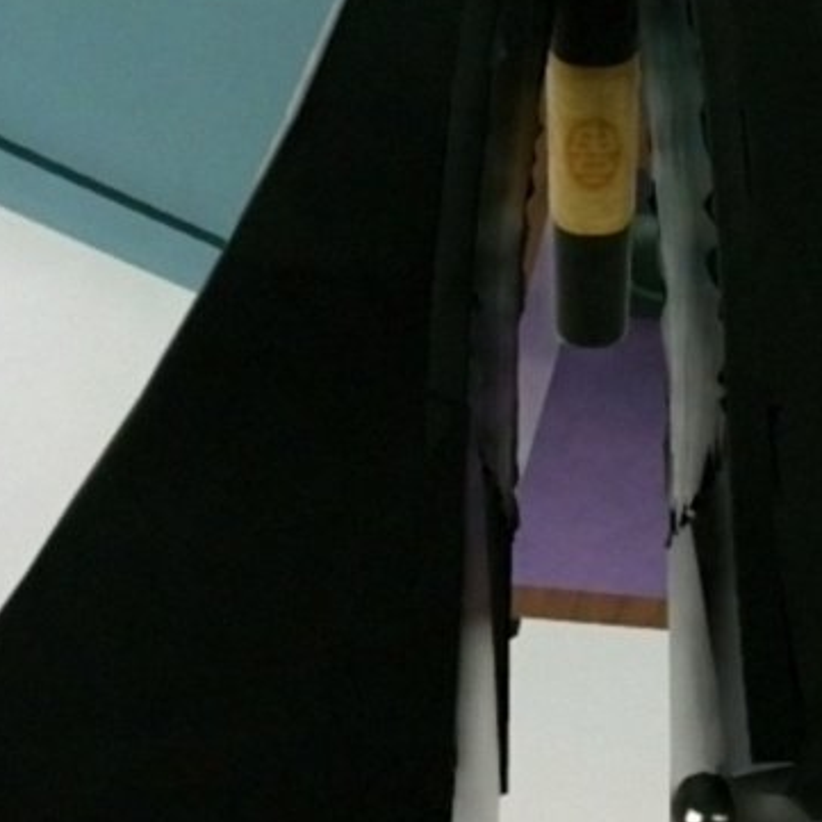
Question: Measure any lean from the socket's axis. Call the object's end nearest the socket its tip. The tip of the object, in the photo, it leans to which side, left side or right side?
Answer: right

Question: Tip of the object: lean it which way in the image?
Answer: Left

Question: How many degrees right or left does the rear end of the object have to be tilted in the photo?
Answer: 9° right.

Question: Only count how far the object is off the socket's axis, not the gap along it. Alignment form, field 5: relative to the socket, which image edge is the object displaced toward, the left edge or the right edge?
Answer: Left edge

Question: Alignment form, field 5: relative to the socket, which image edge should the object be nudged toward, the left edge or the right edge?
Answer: Right edge

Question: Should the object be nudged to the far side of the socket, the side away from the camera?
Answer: Yes

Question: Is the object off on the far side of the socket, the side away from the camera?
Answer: No

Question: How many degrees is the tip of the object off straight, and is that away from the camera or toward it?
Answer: 13°, away from the camera

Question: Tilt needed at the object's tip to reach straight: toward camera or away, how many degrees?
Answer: Toward, 13°

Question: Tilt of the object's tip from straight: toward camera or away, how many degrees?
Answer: Away, 13°
